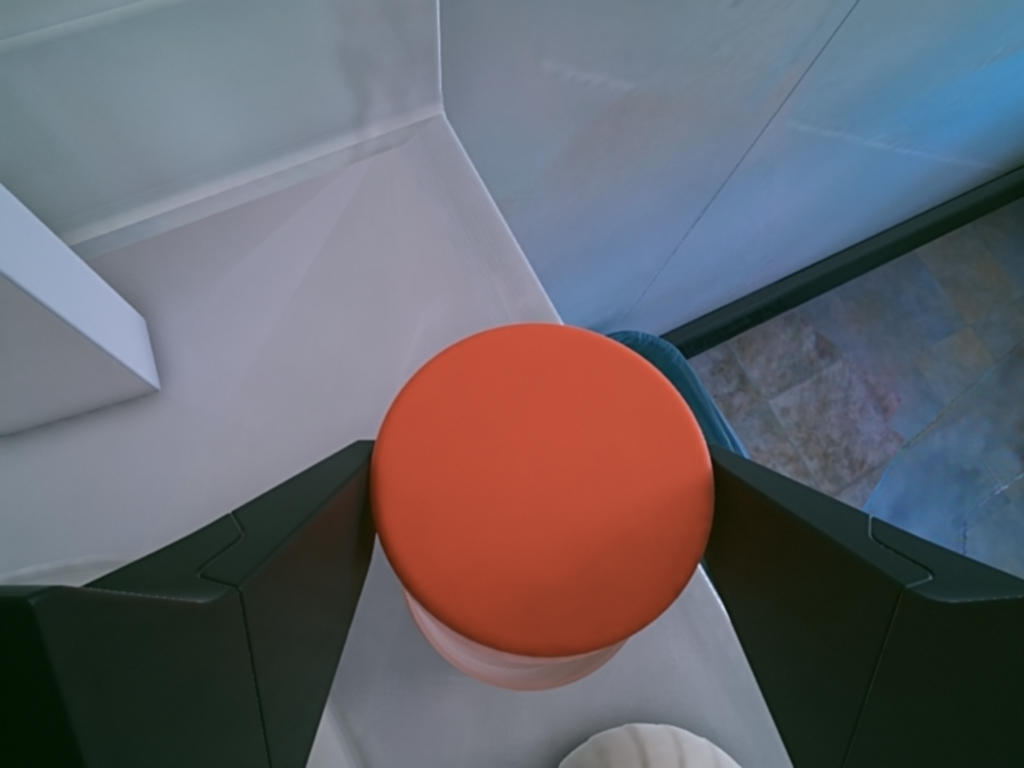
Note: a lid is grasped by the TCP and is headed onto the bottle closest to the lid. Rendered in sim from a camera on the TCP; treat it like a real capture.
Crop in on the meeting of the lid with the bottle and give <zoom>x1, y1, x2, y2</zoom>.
<zoom>190, 148, 810, 768</zoom>
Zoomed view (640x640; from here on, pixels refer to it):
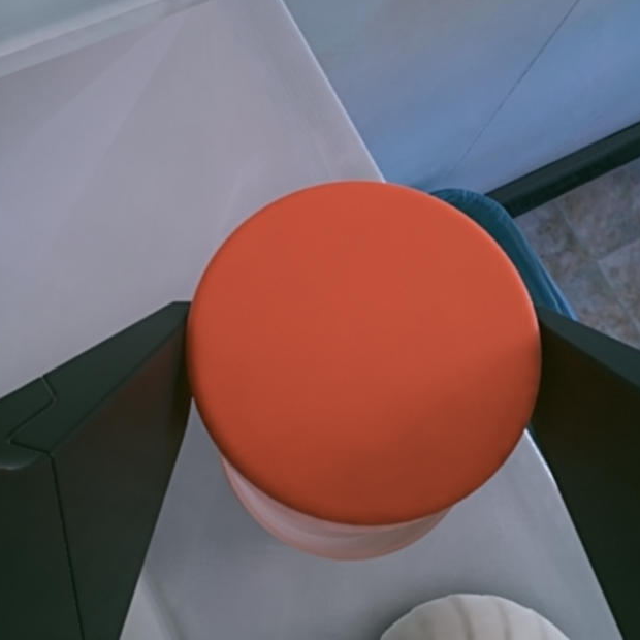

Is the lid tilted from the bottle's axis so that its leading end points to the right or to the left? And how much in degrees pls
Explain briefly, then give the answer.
Leading end at (356, 361)
10 mm back along its center line: (361, 344)
If it were straight, that would be at (365, 354)
The difference has a component of 4.0 px to the left
At about 6.01 px/mm, that's 4.0 / 6.01 = 0.7 mm
Its tail end leans asin(0.7 / 10) = 4° that way, so its leading end points to the right
So: 4 degrees right

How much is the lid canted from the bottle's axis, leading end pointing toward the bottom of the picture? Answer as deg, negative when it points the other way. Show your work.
Leading end at (356, 361)
10 mm back along its center line: (361, 344)
If it were straight, that would be at (365, 354)
The difference has a component of 10.6 px toward the top of the picture
At about 6.12 px/mm, that's 10.6 / 6.12 = 1.7 mm
Its tail end leans asin(1.7 / 10) = 10° that way, so its leading end points toward the bottom of the picture
So: 10

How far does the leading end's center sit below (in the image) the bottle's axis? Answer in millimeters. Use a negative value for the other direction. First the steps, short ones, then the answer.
Leading end at (356, 361), bottle at (350, 416)
Gap along the axis ≈ 6.5 mm
Pushed straight on, it lands at (351, 364)
Its miss has a component of 52.3 px toward the top of the picture
Scale that way ≈ 5.49 px/mm
Offset = 52.3 / 5.49 = 9.5 mm
So: -9.5
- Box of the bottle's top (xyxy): [217, 288, 477, 561]
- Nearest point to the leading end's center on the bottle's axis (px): (355, 416)
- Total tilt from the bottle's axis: 11 degrees
